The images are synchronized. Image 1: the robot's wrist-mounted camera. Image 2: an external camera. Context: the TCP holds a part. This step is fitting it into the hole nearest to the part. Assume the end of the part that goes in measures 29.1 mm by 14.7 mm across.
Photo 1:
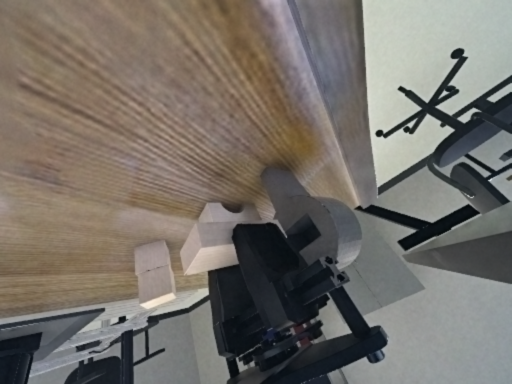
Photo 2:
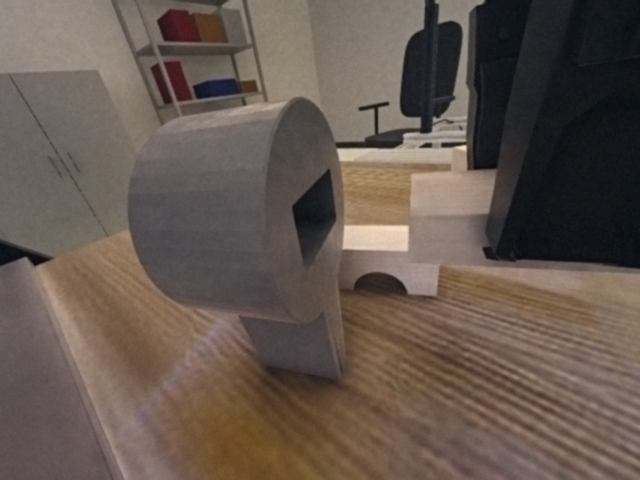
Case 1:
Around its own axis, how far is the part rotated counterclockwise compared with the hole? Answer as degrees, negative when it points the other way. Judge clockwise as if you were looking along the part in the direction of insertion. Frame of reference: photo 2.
3
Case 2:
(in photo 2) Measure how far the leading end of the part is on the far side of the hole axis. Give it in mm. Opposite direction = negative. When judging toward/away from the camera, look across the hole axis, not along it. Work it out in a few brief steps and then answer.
Photo 2: leading end at [409, 213], hole at [319, 214]
Photo 1: leading end at [271, 239], hole at [299, 235]
Let g be the gap along the axis, d the offset away from photo 2's camera, and s the offset downward in photo 2
s ≈ 0.0 mm
In photo 2 it looks 26.6 mm out along the axis: 0.94 g + 0.33 d = 26.6
In photo 1 it looks 20.3 mm out along the axis: 0.62 g + 0.79 d = 20.3
Solving: g = 26.6 mm, d = 4.8 mm
Final answer: 4.8
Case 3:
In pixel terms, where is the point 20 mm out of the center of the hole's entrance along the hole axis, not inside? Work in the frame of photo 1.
[282, 237]
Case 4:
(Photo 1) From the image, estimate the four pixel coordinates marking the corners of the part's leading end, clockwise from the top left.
[277, 219], [287, 236], [265, 258], [257, 241]
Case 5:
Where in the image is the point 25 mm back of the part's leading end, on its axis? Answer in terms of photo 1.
[243, 243]
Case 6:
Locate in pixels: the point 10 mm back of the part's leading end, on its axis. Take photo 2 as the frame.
[447, 213]
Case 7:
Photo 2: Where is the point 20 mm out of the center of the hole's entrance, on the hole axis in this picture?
[385, 214]
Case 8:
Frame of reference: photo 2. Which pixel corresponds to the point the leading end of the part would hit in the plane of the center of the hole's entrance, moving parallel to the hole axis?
[324, 214]
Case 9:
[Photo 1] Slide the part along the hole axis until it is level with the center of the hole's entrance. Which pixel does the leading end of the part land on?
[294, 236]
